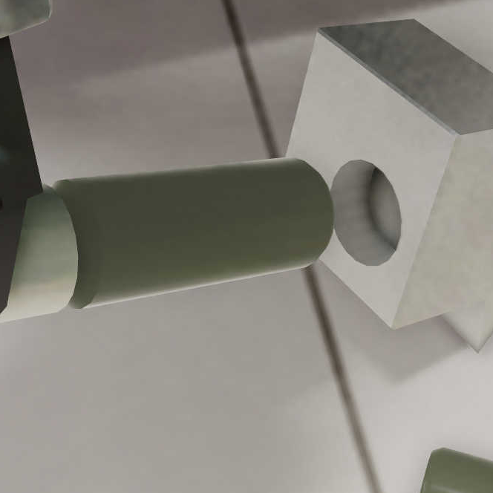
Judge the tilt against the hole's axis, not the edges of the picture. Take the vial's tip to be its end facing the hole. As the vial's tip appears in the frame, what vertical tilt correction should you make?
Tip tilted up

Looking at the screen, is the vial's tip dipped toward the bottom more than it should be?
Yes

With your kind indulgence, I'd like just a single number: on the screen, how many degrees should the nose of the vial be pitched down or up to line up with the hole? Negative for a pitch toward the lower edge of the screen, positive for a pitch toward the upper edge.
+3°

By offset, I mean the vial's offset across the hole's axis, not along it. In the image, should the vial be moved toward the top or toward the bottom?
Bottom

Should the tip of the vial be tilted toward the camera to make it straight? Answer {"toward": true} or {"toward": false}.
{"toward": true}

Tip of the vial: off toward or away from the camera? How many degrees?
Away, 4°

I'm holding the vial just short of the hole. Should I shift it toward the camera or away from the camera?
I should shift it away from the camera.

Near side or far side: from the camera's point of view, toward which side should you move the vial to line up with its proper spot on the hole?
Far side
